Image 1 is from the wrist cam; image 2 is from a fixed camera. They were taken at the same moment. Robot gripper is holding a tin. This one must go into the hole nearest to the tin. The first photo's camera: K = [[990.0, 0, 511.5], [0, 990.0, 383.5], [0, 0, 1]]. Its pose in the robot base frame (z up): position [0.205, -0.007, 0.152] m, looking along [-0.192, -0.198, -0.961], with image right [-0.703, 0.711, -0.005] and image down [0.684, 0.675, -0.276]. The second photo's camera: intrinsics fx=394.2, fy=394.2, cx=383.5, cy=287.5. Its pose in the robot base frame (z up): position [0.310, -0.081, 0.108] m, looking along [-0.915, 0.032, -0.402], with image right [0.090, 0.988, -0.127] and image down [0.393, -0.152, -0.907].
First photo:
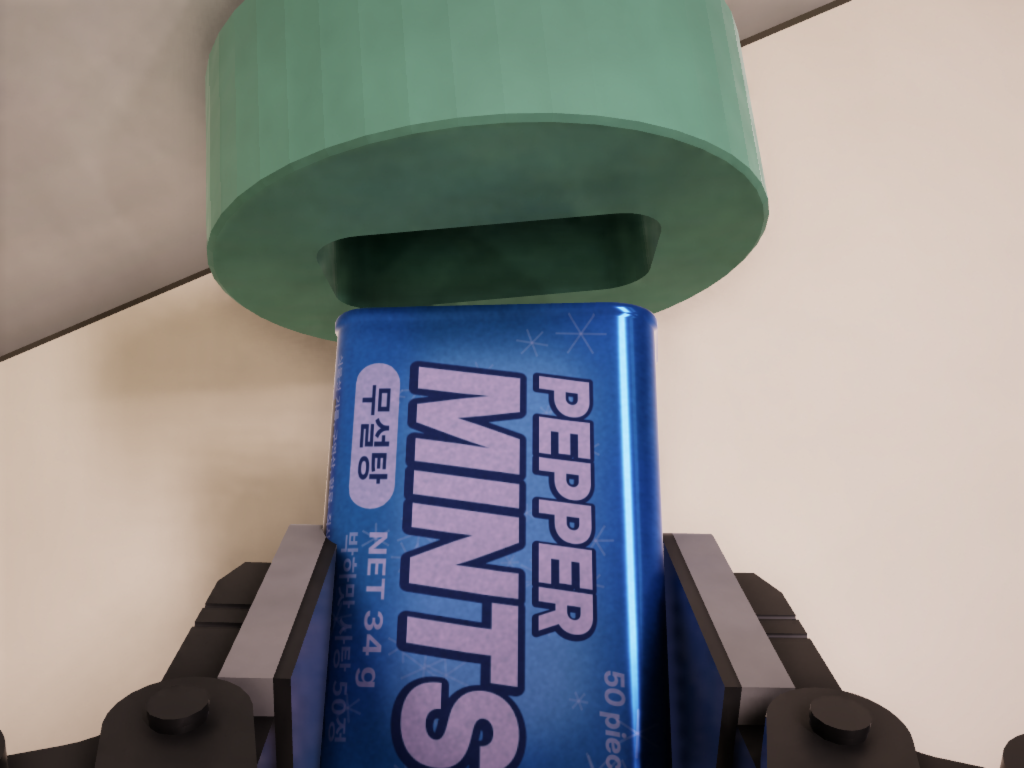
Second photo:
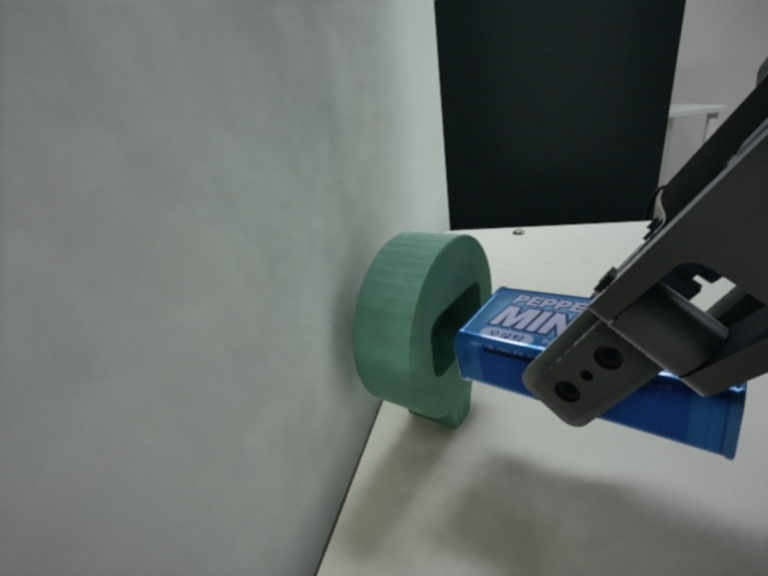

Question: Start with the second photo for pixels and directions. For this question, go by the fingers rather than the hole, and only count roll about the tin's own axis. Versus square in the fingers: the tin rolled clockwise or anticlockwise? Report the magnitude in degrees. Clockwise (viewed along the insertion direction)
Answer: anticlockwise, 9.4°
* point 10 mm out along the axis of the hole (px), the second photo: [481, 331]
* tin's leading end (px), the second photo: [484, 330]

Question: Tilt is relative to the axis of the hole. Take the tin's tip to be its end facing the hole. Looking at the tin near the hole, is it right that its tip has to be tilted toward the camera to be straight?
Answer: Yes

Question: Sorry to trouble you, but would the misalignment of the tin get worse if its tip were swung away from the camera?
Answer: Yes
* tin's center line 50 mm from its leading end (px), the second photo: [627, 361]

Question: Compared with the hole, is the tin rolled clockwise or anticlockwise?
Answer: anticlockwise

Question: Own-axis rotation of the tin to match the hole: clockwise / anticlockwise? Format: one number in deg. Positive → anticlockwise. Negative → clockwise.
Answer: -6.4
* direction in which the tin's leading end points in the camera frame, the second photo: [-0.73, -0.12, 0.67]
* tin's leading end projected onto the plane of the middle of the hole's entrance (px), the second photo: [459, 325]
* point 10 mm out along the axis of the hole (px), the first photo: [498, 332]

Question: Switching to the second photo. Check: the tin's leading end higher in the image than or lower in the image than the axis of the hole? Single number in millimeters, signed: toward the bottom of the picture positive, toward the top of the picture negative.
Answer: -1
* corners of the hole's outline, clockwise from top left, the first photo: [307, 240], [669, 208], [644, 285], [343, 312]
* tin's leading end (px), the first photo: [500, 337]
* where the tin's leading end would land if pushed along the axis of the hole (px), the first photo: [493, 263]
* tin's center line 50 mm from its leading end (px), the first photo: [486, 725]
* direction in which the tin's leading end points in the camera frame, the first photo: [0.03, -0.94, 0.34]
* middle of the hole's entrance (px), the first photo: [491, 265]
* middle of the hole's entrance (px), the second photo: [458, 326]

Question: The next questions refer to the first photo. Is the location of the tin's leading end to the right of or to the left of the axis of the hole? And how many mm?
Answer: 0 mm
